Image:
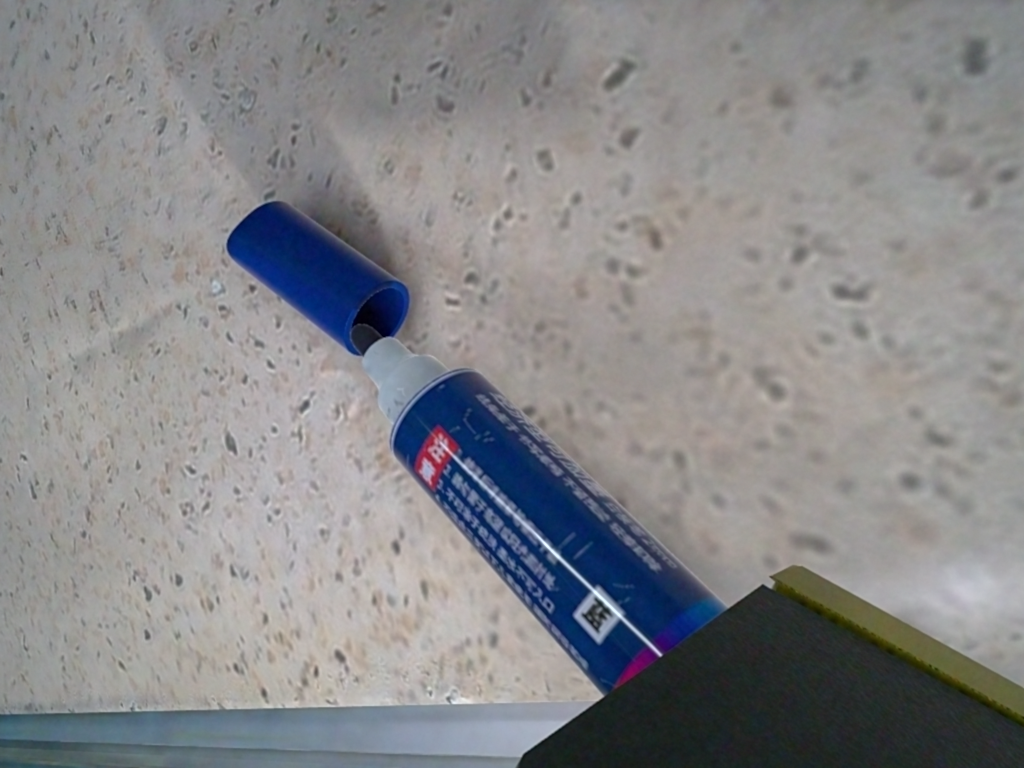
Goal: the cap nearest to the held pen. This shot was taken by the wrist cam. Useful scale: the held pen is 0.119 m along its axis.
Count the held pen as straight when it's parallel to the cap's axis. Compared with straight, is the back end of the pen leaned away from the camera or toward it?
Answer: Toward the camera

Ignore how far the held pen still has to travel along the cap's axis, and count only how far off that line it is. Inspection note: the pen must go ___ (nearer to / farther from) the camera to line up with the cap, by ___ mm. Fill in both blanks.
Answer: Farther from, 9 mm

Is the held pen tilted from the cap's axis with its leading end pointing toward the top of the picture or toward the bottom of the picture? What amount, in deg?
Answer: up, 7°

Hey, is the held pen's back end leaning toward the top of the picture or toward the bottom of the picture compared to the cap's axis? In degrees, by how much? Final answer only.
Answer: down, 7°
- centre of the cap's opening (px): (378, 319)
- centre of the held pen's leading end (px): (354, 328)
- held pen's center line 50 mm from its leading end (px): (550, 531)
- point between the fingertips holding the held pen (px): (793, 745)
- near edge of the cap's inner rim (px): (361, 306)
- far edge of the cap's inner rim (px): (393, 331)
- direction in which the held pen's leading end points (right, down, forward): [-0.63, -0.60, 0.50]
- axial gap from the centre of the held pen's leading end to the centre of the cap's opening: 4 mm
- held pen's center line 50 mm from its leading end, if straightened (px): (585, 504)
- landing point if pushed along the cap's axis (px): (340, 317)
